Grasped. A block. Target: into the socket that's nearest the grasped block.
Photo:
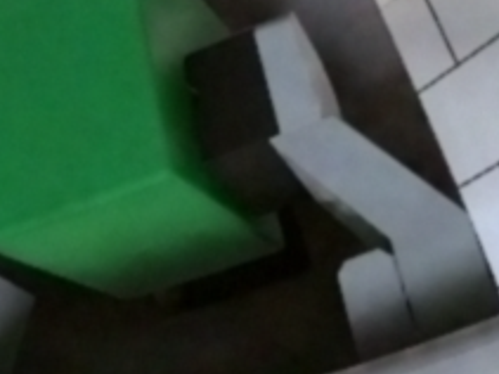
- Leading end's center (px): (180, 161)
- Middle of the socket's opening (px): (203, 189)
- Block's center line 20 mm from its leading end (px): (115, 115)
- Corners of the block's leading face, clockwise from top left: (91, 86), (230, 27), (288, 249), (127, 302)
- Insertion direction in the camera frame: [0.26, 0.42, 0.87]
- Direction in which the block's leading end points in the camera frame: [0.41, 0.43, 0.80]
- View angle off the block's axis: 32°
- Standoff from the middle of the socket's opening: 17.3 mm
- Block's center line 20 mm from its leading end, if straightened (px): (138, 117)
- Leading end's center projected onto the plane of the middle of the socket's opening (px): (207, 190)
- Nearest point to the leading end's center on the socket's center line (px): (175, 161)

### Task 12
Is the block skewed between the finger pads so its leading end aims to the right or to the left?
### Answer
Right

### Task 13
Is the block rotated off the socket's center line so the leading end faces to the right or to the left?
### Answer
Right

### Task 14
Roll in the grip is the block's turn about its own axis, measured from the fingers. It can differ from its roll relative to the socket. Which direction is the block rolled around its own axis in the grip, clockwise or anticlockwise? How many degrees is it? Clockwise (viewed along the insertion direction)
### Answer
1° clockwise

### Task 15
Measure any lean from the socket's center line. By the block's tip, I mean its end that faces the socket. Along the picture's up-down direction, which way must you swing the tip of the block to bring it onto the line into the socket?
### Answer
Upward

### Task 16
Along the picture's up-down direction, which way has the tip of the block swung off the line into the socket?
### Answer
Downward

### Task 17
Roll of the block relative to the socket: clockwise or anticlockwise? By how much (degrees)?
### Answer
3° clockwise

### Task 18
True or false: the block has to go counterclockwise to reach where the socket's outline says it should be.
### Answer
True.

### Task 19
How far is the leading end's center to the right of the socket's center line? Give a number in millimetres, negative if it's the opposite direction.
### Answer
0.7
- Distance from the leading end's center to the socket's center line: 0.7 mm
